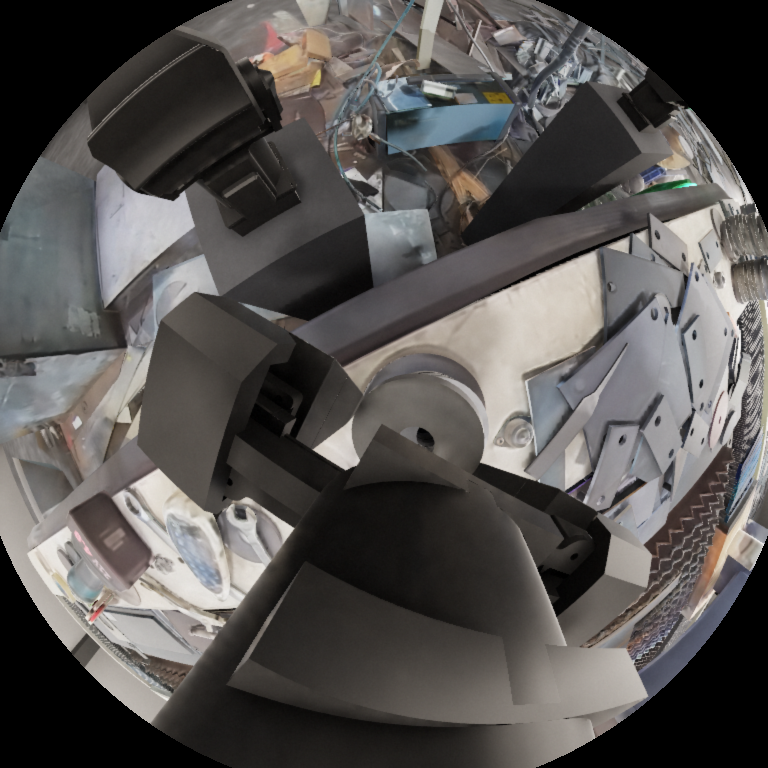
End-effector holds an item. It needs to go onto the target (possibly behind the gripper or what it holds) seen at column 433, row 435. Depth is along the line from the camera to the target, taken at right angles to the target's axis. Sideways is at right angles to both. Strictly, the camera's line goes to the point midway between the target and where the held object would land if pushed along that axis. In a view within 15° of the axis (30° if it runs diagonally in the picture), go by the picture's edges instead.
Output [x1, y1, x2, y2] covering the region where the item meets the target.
[260, 270, 570, 580]
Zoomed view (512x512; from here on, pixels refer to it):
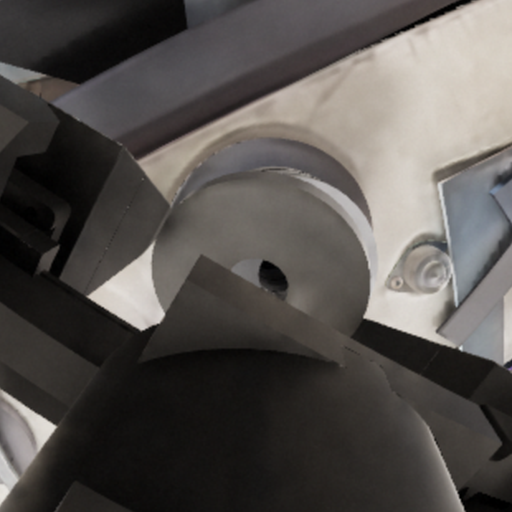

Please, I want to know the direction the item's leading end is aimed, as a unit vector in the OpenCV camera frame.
[0.27, -0.33, 0.90]

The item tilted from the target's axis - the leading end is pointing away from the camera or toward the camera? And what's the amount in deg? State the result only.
Toward, 3°

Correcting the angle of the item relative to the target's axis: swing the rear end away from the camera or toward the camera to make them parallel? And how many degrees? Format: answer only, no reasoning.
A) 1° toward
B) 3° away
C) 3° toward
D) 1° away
C

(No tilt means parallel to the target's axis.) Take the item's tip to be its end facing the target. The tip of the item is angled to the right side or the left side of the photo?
It is angled to the right side.

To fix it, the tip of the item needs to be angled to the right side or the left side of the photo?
It needs to be angled to the left side.

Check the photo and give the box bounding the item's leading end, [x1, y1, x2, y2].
[160, 170, 369, 357]

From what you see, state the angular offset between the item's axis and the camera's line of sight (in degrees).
31°

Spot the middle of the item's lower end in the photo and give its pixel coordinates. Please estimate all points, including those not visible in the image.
[261, 274]

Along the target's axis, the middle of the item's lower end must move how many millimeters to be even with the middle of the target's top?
15.8 mm

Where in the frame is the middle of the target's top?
[286, 273]

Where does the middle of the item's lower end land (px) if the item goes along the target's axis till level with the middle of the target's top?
[255, 260]

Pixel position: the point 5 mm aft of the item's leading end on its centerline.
[258, 281]

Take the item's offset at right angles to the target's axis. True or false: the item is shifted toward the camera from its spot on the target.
True
